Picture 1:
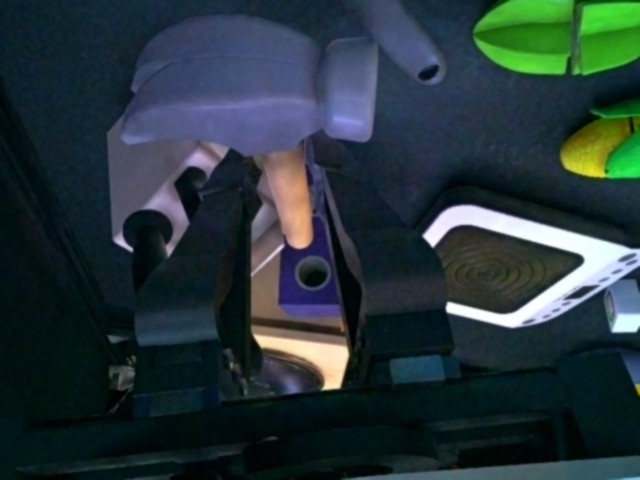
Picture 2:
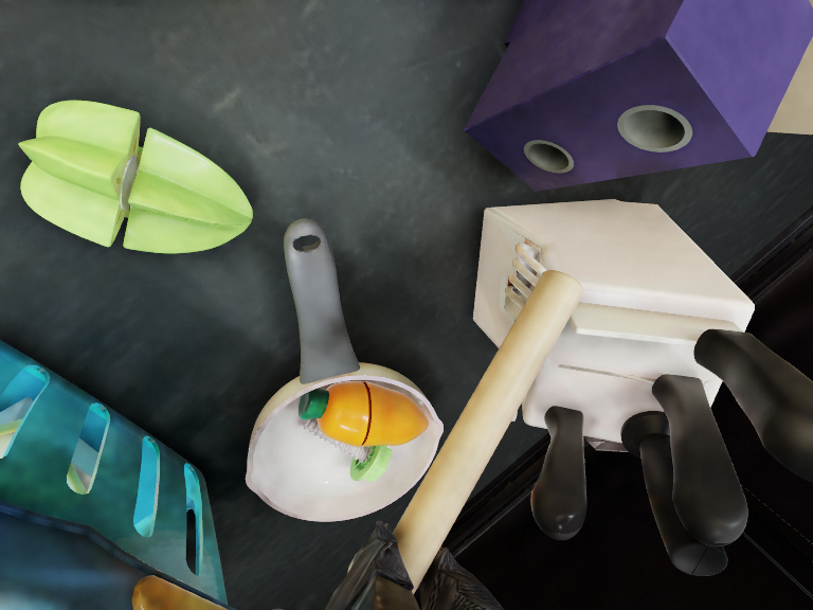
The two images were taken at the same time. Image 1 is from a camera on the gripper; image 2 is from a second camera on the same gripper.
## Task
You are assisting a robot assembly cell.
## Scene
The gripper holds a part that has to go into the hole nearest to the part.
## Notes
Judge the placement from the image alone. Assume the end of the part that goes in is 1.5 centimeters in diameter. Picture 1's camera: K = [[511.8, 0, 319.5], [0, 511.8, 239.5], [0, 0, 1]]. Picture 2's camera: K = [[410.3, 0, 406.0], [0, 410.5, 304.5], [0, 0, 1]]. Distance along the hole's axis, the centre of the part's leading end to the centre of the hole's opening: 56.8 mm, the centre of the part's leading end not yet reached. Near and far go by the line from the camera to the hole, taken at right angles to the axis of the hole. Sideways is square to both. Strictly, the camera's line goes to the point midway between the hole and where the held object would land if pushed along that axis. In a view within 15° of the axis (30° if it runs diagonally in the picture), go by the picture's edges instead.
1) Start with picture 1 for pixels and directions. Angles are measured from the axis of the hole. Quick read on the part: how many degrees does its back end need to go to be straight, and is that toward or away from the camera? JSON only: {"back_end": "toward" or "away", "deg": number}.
{"back_end": "away", "deg": 2}
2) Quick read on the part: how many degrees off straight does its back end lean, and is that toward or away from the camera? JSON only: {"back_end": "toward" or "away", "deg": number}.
{"back_end": "toward", "deg": 2}
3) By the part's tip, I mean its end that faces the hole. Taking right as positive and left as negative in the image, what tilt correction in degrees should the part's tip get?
3°
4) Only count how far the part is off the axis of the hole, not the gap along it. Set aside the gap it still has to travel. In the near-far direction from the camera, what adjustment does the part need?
Move it nearer the camera.
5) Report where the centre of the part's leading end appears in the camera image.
(299, 236)
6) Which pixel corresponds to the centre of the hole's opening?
(312, 272)
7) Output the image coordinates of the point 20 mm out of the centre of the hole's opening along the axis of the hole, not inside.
(309, 265)
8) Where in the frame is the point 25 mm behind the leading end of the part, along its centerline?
(296, 221)
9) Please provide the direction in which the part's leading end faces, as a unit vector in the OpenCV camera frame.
[0.03, 0.28, 0.96]
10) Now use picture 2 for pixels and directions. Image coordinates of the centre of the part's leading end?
(564, 279)
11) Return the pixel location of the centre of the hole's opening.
(653, 130)
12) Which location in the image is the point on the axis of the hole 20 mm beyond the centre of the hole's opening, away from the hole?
(627, 181)
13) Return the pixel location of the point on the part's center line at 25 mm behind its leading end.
(528, 343)
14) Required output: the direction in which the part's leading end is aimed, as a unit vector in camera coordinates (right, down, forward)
[0.51, -0.85, 0.10]
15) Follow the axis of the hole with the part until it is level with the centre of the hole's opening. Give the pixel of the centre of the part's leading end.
(636, 137)
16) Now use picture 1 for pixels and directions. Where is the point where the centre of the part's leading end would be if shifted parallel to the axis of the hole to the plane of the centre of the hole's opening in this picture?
(311, 262)
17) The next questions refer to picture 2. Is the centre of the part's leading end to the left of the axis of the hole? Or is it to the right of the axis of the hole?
Left
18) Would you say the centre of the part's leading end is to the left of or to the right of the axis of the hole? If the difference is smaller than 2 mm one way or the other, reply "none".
Left
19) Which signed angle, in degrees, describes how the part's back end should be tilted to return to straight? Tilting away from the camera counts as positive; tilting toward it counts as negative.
+3°
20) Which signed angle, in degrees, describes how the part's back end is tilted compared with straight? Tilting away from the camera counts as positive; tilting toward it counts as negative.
-3°
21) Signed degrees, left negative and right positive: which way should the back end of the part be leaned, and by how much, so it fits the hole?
+2°
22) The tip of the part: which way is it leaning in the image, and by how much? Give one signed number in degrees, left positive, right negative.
-2°
